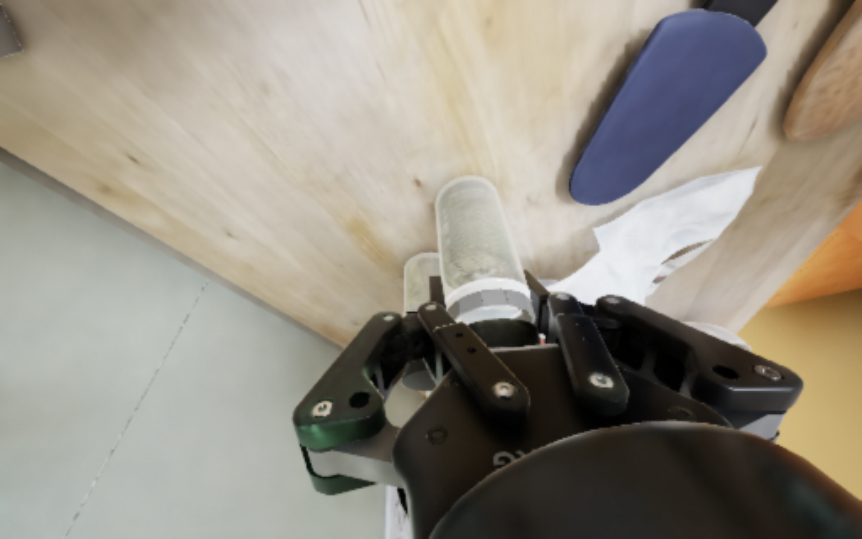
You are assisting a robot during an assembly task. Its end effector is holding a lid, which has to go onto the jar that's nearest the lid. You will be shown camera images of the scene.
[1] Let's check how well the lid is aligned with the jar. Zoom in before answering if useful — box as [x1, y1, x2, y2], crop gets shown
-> [460, 240, 630, 410]
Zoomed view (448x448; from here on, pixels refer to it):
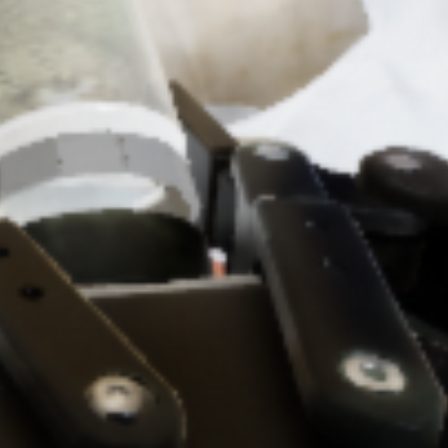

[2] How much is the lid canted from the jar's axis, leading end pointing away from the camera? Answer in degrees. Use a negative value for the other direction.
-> -3

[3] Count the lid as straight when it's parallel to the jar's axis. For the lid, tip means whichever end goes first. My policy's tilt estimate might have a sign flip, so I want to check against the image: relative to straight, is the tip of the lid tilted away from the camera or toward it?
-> The tip is tilted toward the camera.

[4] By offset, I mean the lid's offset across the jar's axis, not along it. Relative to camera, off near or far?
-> Far

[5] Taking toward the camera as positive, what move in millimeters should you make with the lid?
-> 7.8 mm

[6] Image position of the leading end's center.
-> (76, 265)

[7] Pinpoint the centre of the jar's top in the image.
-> (82, 231)

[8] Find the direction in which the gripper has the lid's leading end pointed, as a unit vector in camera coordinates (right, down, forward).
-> [-0.07, -0.80, 0.59]

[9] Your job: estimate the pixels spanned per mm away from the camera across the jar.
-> 2.4

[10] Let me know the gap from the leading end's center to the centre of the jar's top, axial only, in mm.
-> 3.1 mm

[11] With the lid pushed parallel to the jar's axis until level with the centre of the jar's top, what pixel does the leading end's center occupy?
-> (73, 251)
